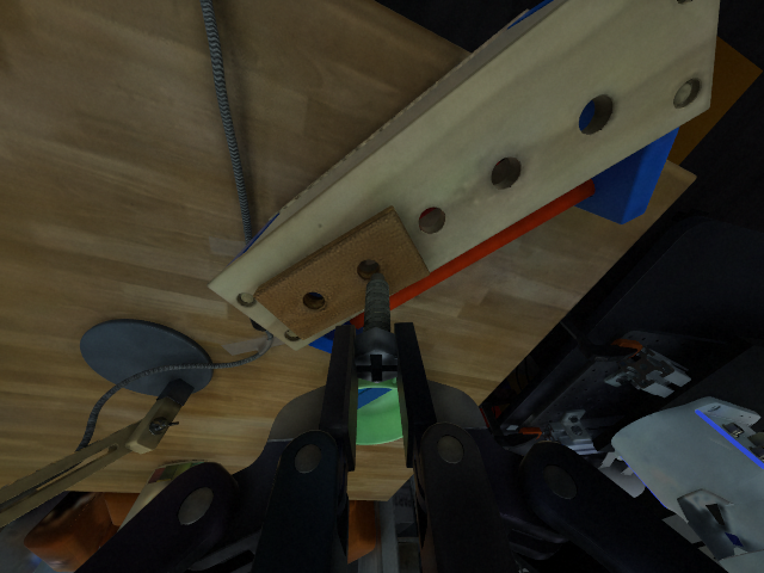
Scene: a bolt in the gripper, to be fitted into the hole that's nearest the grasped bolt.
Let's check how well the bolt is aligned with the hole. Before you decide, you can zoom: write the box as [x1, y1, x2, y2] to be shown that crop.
[300, 230, 420, 350]
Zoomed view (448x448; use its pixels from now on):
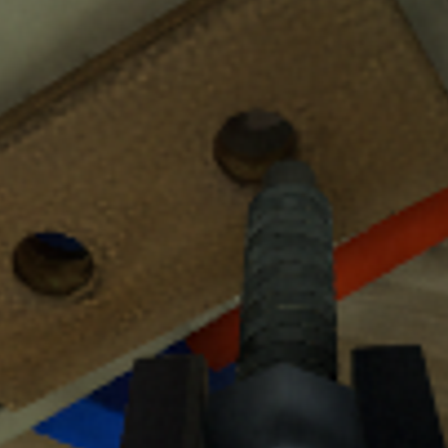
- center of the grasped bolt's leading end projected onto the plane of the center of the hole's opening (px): [286, 150]
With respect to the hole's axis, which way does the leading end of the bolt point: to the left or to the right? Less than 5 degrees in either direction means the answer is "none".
none
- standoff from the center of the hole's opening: 7.9 mm
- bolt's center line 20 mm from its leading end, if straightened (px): [299, 270]
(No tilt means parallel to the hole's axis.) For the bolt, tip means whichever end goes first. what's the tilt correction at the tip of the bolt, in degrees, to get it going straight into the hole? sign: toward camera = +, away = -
-5°
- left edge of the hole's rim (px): [213, 153]
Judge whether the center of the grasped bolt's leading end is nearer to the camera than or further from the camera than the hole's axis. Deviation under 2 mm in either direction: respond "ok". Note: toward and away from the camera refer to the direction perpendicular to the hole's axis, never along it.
ok
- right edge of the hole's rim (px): [299, 146]
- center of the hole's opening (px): [256, 150]
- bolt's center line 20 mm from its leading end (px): [288, 282]
